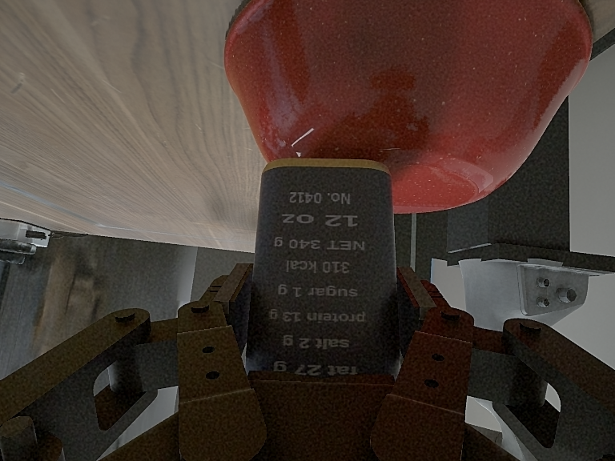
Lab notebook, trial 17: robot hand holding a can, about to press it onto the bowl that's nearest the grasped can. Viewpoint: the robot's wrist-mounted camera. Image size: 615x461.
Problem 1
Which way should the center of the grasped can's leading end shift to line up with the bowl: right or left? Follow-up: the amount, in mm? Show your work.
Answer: Leading end at (324, 198), bowl at (382, 192)
Gap along the axis ≈ 7.9 mm
Pushed straight on, it lands at (326, 181)
Its miss has a component of 56.8 px left
Scale that way ≈ 2.17 px/mm
Offset = 56.8 / 2.17 = 26.2 mm
Answer: 26.2 mm right

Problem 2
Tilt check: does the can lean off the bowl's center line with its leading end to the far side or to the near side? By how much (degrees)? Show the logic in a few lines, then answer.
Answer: If it were straight, the can would be seen about 76° from end-on
It's seen about 73° from end-on
Its rear end leans 76 - 73 = 3° to the near side, so its leading end points to the far side
Answer: 3 degrees to the far side

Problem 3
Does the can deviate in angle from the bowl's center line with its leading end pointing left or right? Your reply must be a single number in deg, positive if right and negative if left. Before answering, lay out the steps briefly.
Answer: Leading end at (324, 198)
50 mm back along its center line: (321, 311)
If it were straight, that would be at (313, 311)
The difference has a component of 8.5 px right
At about 2.35 px/mm, that's 8.5 / 2.35 = 3.6 mm
Its rear end leans asin(3.6 / 50) = 4° that way, so its leading end points left
Answer: -4

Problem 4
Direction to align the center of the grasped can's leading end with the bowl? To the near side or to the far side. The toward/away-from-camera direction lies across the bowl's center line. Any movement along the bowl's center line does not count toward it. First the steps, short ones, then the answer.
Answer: Leading end at (324, 198), bowl at (382, 192)
Gap along the axis ≈ 7.9 mm
Pushed straight on, it lands at (326, 181)
Its miss has a component of 7.6 px to the near side
Scale that way ≈ 0.61 px/mm
Offset = 7.6 / 0.61 = 12.5 mm
Answer: far side
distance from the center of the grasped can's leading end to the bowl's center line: 29.0 mm
